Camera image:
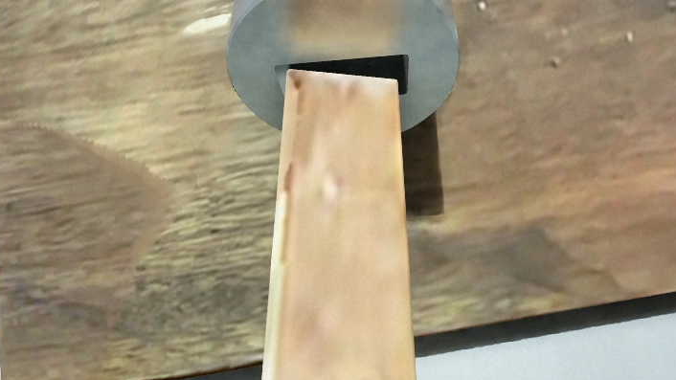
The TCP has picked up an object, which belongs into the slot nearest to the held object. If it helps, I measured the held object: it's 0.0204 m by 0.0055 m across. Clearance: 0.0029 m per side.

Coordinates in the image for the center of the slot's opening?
(343, 80)
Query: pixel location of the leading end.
(341, 83)
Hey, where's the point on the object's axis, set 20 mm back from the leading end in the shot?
(340, 176)
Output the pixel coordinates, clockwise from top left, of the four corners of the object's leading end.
(286, 67), (398, 78), (391, 97), (286, 88)
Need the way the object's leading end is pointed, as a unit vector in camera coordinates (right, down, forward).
[0.00, -0.91, 0.42]
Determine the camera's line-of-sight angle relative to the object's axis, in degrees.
49°
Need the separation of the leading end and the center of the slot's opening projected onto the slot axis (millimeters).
5.2 mm
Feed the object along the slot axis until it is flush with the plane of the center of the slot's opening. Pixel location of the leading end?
(341, 62)
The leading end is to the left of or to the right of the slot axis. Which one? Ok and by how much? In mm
Left, 0.3 mm
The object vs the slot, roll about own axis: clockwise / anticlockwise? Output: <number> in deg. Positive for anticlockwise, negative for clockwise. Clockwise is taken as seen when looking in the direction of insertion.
-14
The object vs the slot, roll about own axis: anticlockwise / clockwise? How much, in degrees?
Clockwise, 14°
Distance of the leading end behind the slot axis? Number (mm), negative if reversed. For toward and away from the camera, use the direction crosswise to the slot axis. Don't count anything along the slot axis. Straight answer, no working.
-4.9
